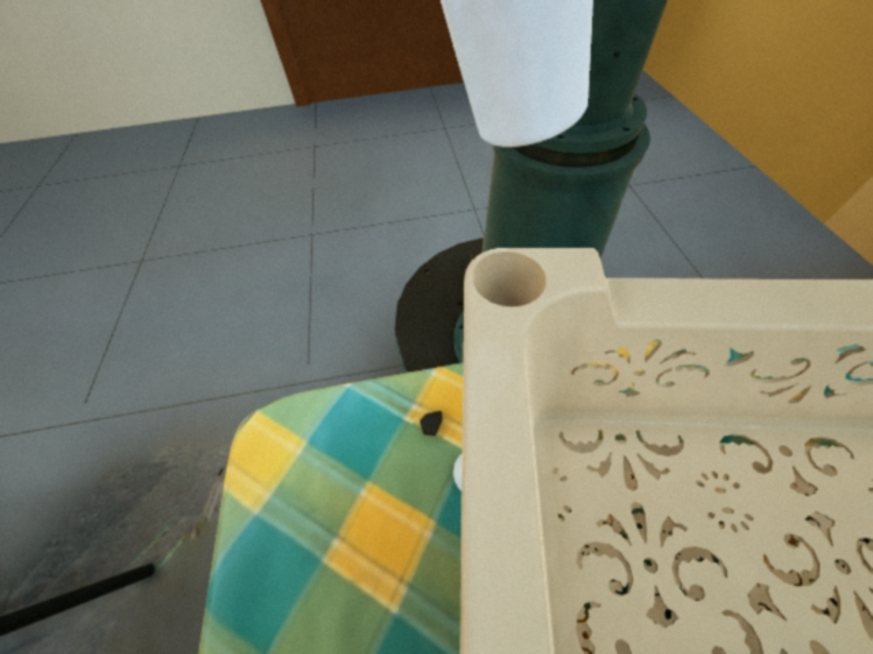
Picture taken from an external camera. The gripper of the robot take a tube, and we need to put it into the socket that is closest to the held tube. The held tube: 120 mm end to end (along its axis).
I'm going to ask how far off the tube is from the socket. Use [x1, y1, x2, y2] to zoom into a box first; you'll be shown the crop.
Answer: [320, 0, 770, 450]
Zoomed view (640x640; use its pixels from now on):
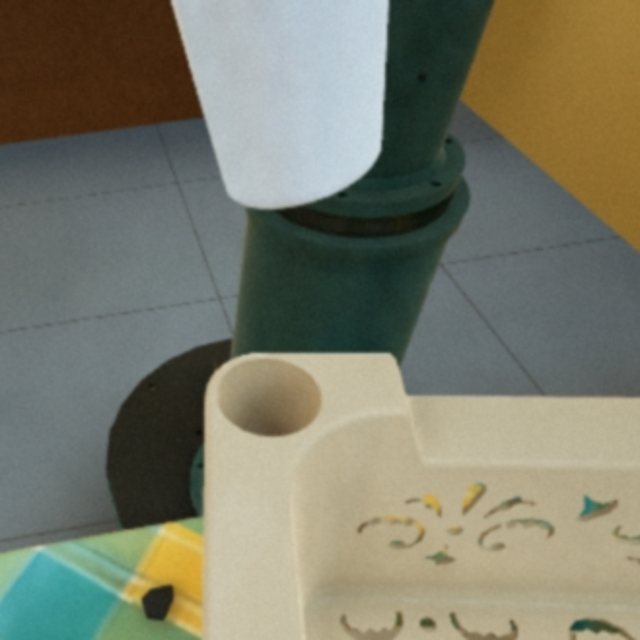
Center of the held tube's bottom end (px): (300, 167)
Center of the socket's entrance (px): (268, 395)
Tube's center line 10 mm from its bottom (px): (285, 51)
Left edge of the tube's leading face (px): (226, 183)
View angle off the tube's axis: 65 degrees
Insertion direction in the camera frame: [0.05, 0.57, 0.82]
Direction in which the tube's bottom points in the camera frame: [0.31, 0.59, 0.75]
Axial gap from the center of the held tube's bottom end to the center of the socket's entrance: 0.0356 m
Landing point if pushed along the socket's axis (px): (264, 402)
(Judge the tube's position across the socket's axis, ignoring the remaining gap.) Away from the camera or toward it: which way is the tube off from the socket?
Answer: toward
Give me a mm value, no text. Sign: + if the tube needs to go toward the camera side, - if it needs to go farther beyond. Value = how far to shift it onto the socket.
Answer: -1.6
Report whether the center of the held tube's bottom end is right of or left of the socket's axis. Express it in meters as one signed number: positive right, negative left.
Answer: -0.0005
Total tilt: 16 degrees
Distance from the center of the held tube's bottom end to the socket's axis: 0.0017 m
